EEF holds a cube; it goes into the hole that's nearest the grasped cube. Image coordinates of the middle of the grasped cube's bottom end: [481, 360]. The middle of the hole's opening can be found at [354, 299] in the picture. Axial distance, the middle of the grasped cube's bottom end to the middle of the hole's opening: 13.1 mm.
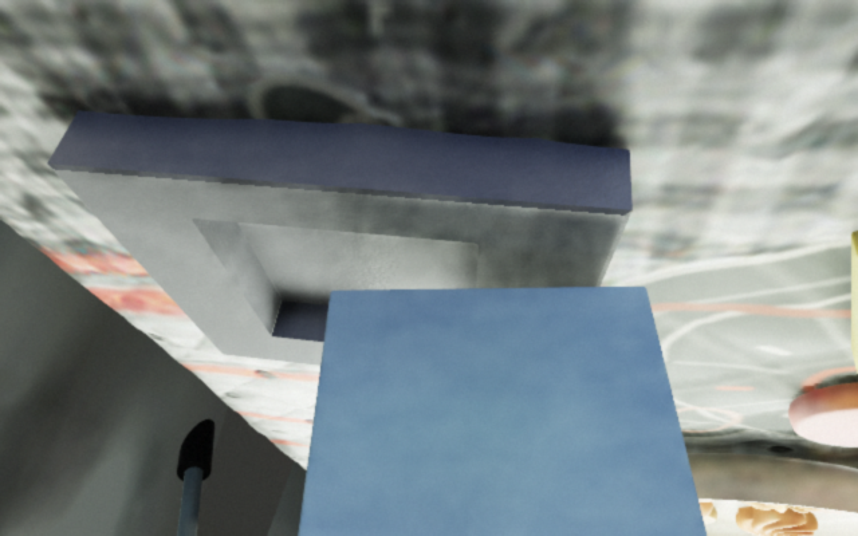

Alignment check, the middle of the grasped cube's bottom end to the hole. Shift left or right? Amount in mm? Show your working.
Leading end at [481, 360], hole at [354, 299]
Gap along the axis ≈ 13.1 mm
Pushed straight in, it lands at [486, 309]
Its miss has a component of 132.4 px right
Scale that way ≈ 4.09 px/mm
Offset = 132.4 / 4.09 = 32.4 mm
Answer: 32.4 mm left
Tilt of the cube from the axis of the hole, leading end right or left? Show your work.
Leading end at [481, 360]
30 mm back along its center line: [487, 496]
If it were straight, that would be at [468, 498]
The difference has a component of 16.5 px right
At about 4.95 px/mm, that's 16.5 / 4.95 = 3.3 mm
Its tail end leans asin(3.3 / 30) = 6° that way, so its leading end points left
Answer: Left
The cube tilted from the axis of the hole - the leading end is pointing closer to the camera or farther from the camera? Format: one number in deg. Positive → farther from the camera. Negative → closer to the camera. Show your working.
If it were straight, the cube would be seen about 69° from end-on
It's seen about 63° from end-on
Its tail end leans 69 - 63 = 6° closer to the camera, so its leading end points farther from the camera
Answer: 6
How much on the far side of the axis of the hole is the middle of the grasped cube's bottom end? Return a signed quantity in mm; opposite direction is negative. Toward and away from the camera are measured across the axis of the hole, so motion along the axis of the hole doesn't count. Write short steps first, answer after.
Leading end at [481, 360], hole at [354, 299]
Gap along the axis ≈ 13.1 mm
Pushed straight in, it lands at [486, 309]
Its miss has a component of 10.5 px closer to the camera
Scale that way ≈ 1.8 px/mm
Offset = 10.5 / 1.8 = 5.8 mm
Answer: -5.8
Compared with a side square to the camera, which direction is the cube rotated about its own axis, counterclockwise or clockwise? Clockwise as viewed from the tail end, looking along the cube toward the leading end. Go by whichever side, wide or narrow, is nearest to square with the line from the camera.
Clockwise
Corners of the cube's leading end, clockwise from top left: [329, 288], [647, 284], [589, 411], [369, 412]
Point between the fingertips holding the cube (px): [491, 472]
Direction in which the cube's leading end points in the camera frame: [0.01, -0.81, 0.59]
